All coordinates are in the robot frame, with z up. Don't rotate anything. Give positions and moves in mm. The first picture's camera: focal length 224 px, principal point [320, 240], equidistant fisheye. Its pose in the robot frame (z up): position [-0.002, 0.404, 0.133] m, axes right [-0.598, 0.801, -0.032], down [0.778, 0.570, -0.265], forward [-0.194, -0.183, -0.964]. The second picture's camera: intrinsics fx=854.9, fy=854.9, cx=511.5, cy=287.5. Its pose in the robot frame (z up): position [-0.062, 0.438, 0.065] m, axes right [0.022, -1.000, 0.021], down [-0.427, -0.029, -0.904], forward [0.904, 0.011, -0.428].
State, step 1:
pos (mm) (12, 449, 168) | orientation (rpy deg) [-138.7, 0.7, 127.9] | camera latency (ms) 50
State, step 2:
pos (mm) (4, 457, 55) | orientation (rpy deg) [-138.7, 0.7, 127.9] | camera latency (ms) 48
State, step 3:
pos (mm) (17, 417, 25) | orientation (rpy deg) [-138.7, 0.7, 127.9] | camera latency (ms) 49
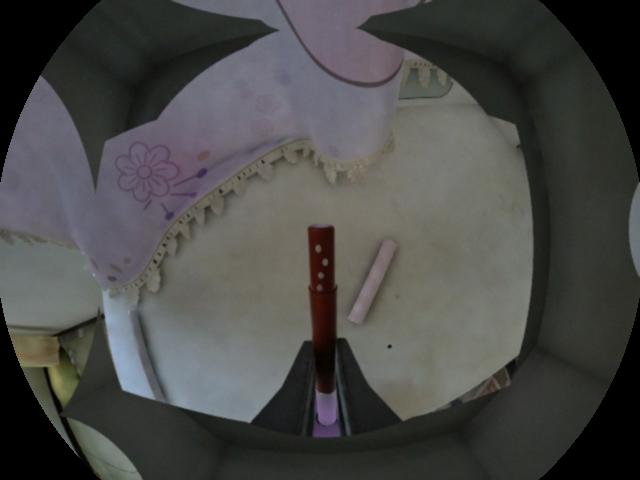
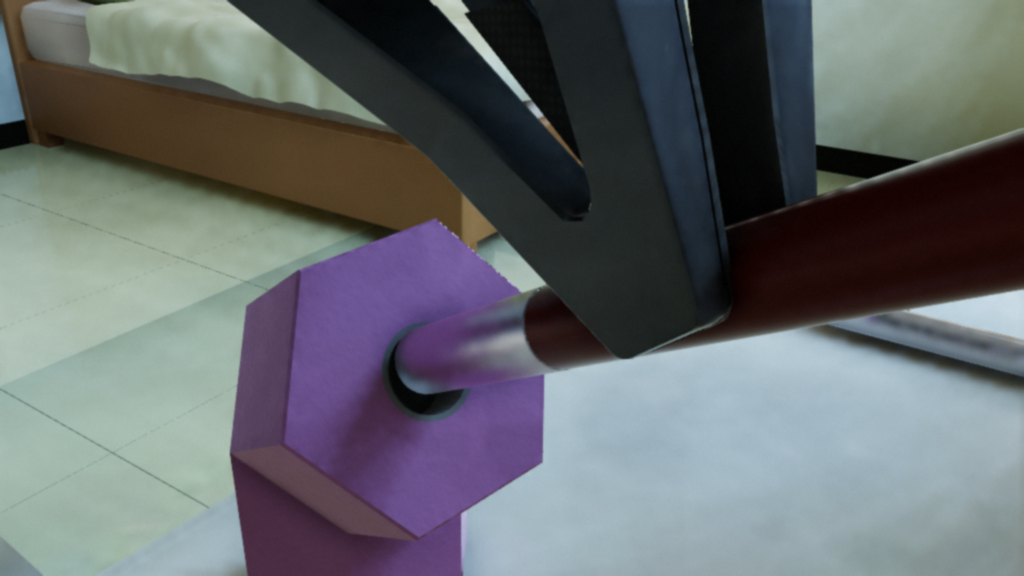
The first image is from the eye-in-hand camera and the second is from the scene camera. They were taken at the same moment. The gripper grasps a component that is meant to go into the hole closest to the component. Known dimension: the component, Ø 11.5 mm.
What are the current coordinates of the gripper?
(17, 417, 25)
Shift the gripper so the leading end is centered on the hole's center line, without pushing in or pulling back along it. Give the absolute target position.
(16, 416, 23)
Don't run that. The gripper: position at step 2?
(4, 457, 55)
